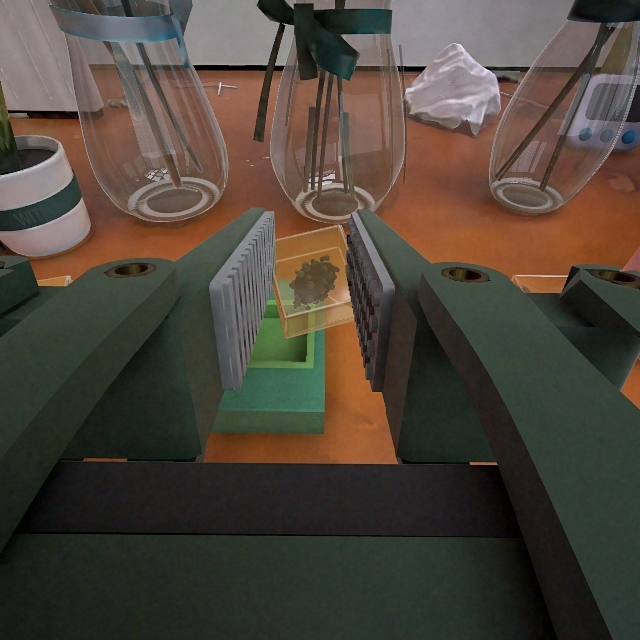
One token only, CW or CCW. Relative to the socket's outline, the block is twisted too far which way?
CCW
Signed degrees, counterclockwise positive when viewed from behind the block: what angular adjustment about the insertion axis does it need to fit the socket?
-17
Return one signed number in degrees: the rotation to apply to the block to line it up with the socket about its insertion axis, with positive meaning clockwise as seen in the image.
17
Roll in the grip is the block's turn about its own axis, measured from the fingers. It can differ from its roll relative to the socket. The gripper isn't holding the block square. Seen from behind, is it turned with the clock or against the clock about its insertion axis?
It's turned against the clock.
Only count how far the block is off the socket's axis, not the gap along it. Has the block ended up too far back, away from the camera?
No
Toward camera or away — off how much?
6 mm toward the camera.
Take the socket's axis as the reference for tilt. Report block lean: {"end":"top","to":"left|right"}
{"end":"top","to":"left"}
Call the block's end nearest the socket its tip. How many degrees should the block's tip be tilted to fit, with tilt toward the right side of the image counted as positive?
-2°
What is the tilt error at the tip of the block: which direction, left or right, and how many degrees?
Right, 2°
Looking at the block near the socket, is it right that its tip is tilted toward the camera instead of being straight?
No
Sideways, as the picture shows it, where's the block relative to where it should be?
Too far right
